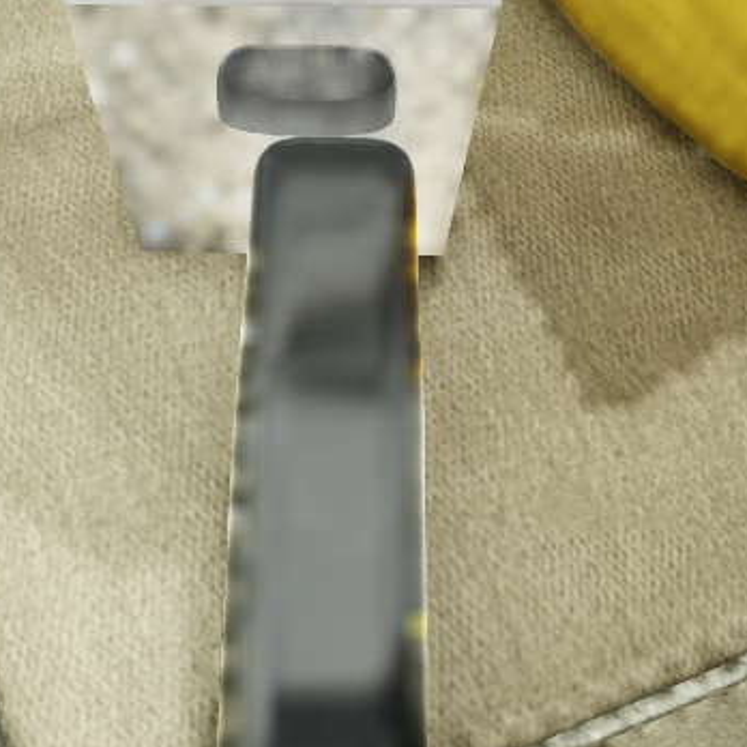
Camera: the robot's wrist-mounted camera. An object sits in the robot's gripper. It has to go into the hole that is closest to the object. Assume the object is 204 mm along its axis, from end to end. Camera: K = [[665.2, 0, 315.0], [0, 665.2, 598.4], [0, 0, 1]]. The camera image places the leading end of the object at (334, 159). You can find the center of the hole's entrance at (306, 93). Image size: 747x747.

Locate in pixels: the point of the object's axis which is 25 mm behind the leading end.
(333, 244)
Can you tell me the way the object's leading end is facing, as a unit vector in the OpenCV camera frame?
[0.02, -0.99, 0.15]
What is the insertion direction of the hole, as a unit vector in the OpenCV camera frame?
[0.02, -0.96, 0.29]
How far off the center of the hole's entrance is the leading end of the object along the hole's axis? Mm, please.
3 mm
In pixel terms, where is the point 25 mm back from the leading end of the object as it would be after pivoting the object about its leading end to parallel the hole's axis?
(334, 234)
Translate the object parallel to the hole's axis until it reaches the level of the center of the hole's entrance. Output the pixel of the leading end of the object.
(335, 151)
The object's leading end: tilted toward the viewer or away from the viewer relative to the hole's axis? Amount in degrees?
7.9 deg toward
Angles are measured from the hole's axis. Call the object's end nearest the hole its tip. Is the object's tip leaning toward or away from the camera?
It's leaning toward the camera.
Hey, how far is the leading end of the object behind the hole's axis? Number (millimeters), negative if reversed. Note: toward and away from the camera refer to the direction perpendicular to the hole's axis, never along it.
15
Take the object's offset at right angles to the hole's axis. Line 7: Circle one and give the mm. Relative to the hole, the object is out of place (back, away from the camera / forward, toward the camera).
Back, away from the camera, 15 mm
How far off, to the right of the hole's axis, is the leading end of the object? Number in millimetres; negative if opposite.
8
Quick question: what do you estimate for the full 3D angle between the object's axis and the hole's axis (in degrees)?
7.9
